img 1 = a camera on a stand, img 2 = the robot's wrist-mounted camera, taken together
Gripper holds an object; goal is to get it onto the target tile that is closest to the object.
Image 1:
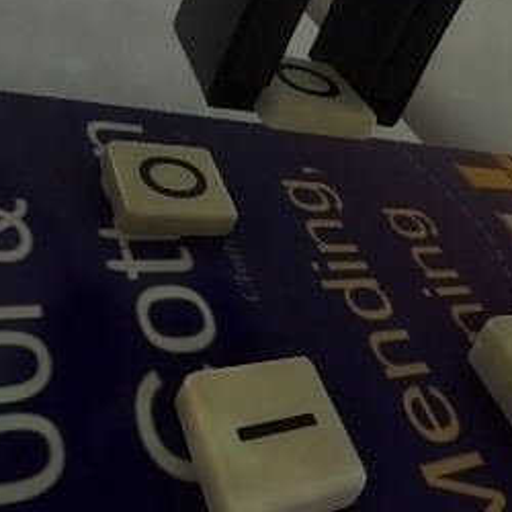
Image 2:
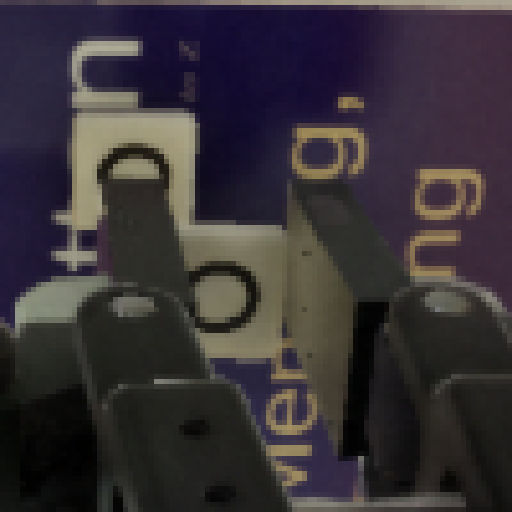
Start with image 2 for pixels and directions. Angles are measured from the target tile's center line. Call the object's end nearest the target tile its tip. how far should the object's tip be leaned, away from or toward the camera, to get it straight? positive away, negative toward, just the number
-5°
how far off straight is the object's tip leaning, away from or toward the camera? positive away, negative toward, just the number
+5°
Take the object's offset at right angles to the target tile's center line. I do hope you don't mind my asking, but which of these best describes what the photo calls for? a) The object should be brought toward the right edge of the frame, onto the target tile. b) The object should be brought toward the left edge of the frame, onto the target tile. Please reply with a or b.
b
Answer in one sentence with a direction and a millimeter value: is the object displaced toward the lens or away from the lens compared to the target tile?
It is displaced 11.3 mm away from the lens.
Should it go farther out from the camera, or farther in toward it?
Farther in toward the camera, 11.3 mm.
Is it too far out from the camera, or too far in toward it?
Too far out from the camera, 11.3 mm.
